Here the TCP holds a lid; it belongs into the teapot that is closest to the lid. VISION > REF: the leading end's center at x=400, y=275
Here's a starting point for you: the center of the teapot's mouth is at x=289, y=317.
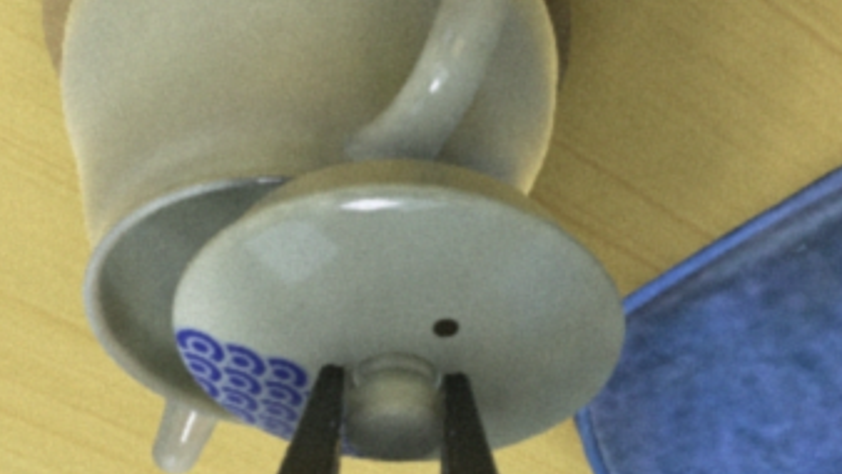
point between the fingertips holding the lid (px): x=393, y=449
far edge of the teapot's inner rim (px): x=286, y=425
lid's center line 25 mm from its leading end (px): x=395, y=420
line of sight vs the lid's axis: 51 degrees
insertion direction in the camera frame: [0.02, -0.73, 0.68]
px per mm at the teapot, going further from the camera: 4.0
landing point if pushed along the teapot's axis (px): x=400, y=270

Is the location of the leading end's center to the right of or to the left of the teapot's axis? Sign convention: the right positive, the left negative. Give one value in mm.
16.1

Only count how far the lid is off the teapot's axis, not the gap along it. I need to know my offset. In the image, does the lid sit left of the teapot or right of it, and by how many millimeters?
Right of it, 16.1 mm

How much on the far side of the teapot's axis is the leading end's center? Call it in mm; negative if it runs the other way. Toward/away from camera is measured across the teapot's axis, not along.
-12.8

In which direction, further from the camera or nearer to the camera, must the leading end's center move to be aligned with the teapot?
further
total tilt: 0 degrees
